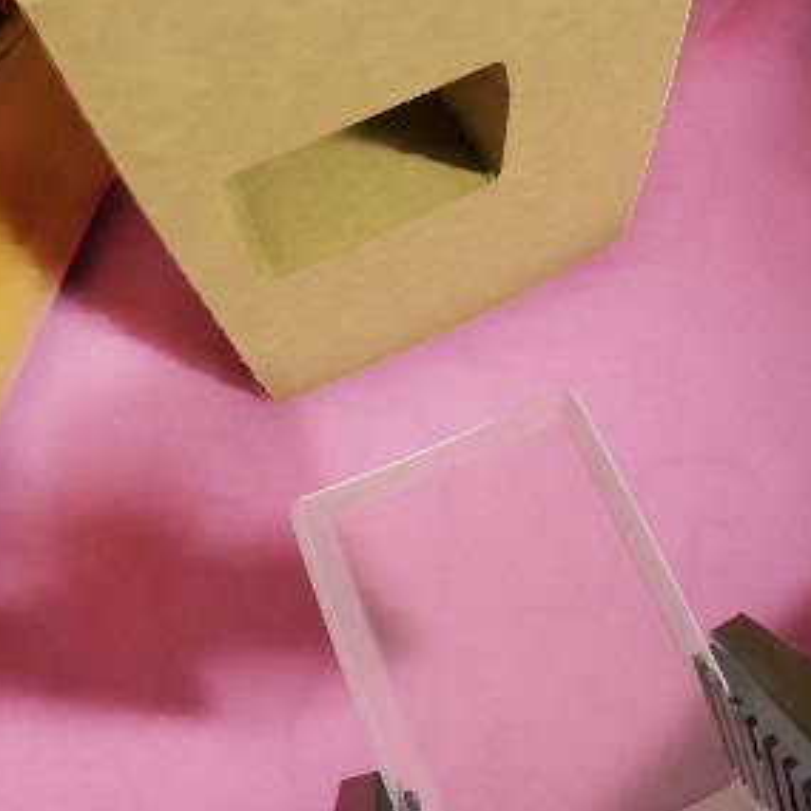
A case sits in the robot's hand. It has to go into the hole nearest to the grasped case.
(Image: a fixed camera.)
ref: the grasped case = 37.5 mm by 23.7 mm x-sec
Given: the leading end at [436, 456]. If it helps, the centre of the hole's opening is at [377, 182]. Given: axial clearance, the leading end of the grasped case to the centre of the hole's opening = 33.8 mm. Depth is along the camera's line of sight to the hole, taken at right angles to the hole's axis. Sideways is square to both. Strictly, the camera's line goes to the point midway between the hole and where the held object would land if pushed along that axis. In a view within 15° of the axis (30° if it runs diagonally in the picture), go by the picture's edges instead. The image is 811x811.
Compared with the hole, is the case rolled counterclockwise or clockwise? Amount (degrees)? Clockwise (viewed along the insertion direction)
counterclockwise, 6 degrees

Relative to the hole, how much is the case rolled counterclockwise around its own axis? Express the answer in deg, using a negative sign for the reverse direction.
6

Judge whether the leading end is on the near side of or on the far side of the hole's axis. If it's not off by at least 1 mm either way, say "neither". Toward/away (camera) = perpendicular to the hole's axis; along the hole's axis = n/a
far side

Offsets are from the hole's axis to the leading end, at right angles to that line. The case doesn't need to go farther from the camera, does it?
No, it doesn't.

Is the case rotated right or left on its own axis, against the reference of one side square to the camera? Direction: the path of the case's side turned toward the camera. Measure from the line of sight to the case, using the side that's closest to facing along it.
left

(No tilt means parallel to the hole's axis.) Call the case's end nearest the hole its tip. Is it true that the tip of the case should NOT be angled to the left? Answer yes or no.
no

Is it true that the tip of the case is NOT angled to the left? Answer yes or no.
yes
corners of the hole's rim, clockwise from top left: [205, 184], [511, 54], [504, 177], [258, 287]
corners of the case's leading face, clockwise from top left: [277, 496], [570, 370], [563, 412], [326, 515]
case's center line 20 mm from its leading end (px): [495, 591]
